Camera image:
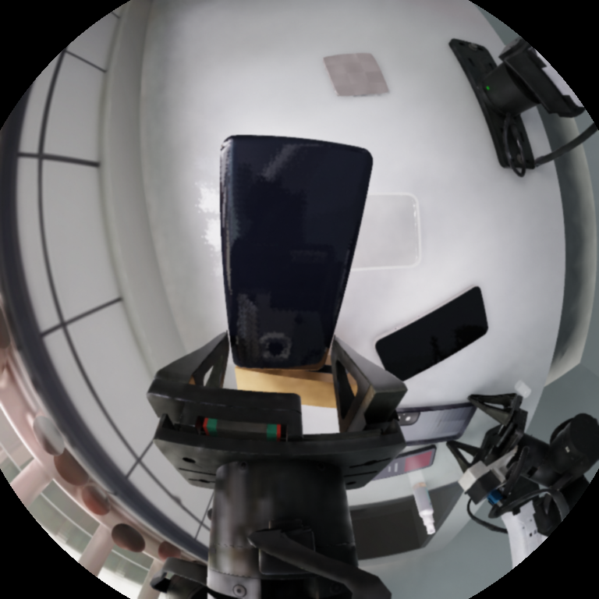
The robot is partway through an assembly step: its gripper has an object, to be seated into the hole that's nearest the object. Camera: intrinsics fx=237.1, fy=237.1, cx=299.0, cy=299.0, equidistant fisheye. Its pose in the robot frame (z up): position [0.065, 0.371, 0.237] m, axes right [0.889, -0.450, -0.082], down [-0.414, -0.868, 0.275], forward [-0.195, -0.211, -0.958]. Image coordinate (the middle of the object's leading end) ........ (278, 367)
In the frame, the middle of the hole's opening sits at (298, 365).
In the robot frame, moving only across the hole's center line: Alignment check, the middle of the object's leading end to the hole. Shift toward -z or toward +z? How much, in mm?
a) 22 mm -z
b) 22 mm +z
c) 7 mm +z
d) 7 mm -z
d
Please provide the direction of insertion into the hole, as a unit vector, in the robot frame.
[-0.53, -0.81, -0.24]
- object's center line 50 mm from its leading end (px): (282, 322)
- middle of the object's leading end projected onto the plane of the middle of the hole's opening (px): (278, 369)
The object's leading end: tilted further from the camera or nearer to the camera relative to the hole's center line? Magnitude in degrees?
further, 5.7°
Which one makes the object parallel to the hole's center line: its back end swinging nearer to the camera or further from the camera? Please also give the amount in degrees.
further, 5.7°
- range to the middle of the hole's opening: 20.5 cm
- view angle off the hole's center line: 44.0°
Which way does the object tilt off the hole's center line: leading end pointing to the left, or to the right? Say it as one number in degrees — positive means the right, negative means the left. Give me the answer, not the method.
-1.1
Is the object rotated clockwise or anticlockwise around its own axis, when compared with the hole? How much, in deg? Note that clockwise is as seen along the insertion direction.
anticlockwise, 9.8°
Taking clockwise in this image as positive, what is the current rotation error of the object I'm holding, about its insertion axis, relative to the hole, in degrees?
-9.8°
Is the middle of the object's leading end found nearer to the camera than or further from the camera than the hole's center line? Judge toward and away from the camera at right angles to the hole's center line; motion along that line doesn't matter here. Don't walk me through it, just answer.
nearer
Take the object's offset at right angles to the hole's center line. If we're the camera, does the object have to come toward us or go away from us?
away from us
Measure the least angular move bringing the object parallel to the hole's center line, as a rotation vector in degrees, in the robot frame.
[-5, 3, 1]
